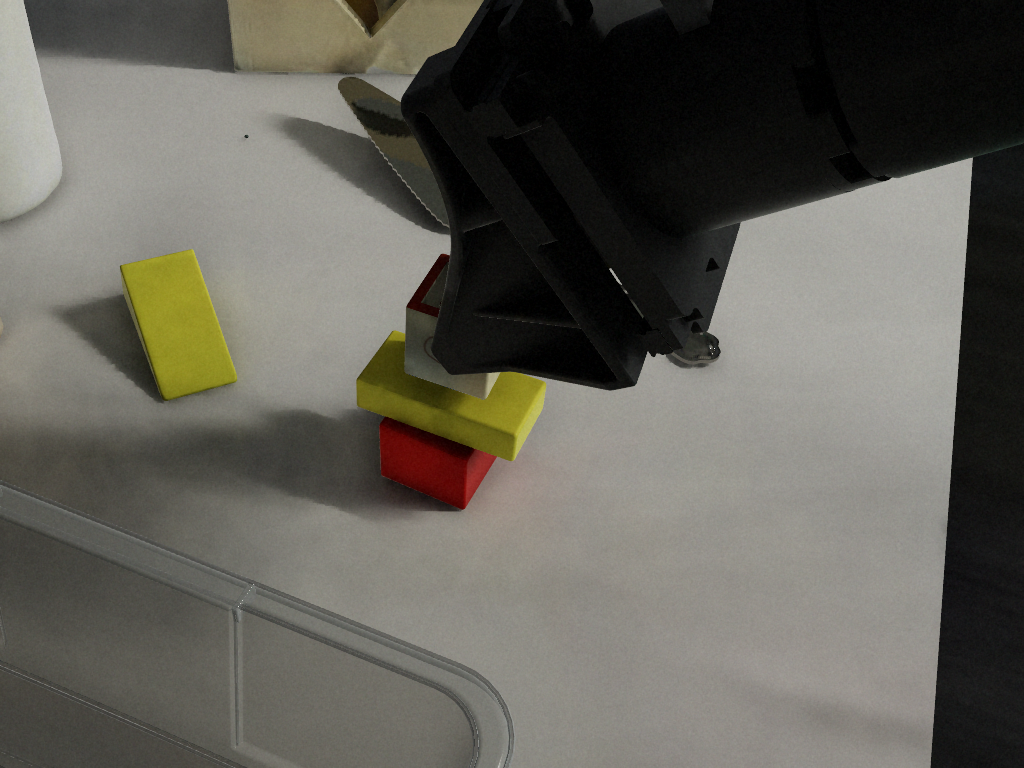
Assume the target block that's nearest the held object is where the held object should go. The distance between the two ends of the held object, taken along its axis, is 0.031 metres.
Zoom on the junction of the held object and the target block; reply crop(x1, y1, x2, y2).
crop(300, 190, 630, 520)
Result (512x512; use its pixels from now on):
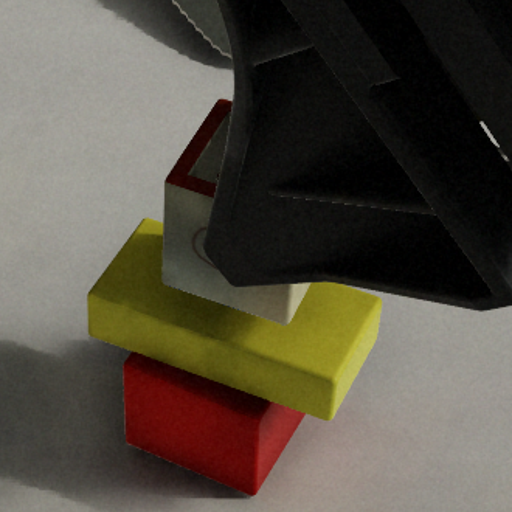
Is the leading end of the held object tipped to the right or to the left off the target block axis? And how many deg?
Left, 1 degree
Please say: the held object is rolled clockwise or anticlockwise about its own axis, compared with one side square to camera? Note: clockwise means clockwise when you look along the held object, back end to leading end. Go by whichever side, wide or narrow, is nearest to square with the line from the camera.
Clockwise
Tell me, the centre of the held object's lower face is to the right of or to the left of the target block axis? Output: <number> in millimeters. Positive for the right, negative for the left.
2.4
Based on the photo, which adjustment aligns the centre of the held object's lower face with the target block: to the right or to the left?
Left
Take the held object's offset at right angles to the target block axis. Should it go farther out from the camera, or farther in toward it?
Farther in toward the camera, 1.2 mm.
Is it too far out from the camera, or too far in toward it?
Too far out from the camera, 1.2 mm.
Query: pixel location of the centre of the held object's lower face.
(249, 262)
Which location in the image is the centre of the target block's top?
(236, 294)
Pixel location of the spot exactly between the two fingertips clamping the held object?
(244, 210)
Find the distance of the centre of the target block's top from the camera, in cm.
39.9 cm
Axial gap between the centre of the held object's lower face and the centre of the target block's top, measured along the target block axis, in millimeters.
9.2 mm
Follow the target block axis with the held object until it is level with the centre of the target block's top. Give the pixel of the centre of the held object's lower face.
(247, 291)
